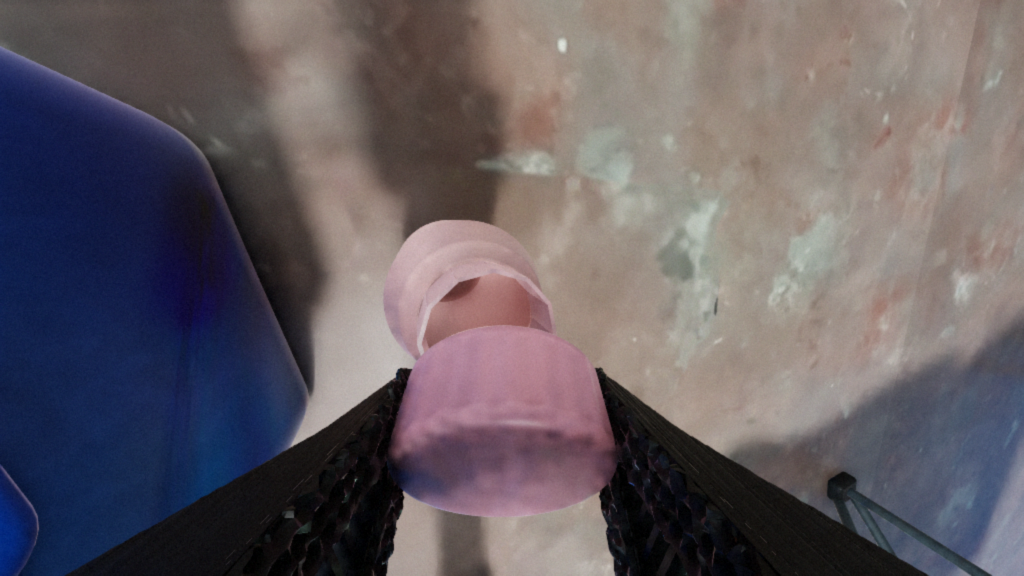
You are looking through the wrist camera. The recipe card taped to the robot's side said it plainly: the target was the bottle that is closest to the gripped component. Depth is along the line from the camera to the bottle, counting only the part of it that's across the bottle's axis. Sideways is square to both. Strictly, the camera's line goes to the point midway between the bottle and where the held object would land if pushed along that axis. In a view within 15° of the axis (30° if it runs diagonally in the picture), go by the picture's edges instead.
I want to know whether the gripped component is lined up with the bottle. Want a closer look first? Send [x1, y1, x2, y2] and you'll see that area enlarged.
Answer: [350, 220, 660, 530]
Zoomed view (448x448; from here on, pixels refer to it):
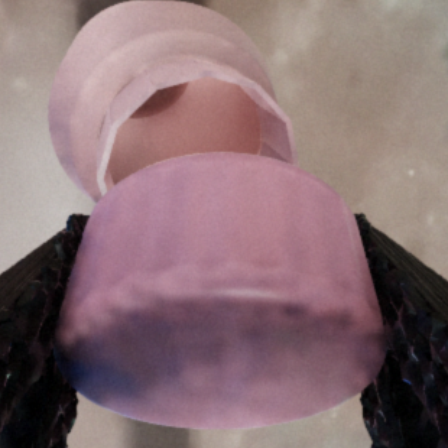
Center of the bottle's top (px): [204, 172]
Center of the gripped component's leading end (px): [222, 239]
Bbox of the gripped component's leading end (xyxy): [91, 147, 352, 304]
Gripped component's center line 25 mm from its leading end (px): [221, 373]
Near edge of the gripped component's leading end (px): [153, 158]
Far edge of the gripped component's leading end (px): [273, 298]
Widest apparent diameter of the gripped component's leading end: 260 px
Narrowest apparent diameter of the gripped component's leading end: 158 px
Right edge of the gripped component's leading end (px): [350, 212]
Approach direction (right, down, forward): [-0.28, -0.20, 0.94]
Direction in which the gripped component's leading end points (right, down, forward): [-0.01, -0.61, 0.79]
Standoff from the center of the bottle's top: 15.8 mm
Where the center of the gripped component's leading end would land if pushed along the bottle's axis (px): [205, 206]
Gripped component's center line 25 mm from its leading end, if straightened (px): [264, 320]
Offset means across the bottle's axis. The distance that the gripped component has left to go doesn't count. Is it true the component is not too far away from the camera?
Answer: No
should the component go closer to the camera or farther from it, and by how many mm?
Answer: closer to the camera, 7.6 mm
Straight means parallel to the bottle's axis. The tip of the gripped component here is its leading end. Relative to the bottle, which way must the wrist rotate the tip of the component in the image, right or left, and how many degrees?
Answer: Left, 24 degrees
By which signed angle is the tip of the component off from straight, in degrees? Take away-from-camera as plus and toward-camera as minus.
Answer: -18°
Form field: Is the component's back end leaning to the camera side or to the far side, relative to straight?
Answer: The back end leans 18° to the far side.
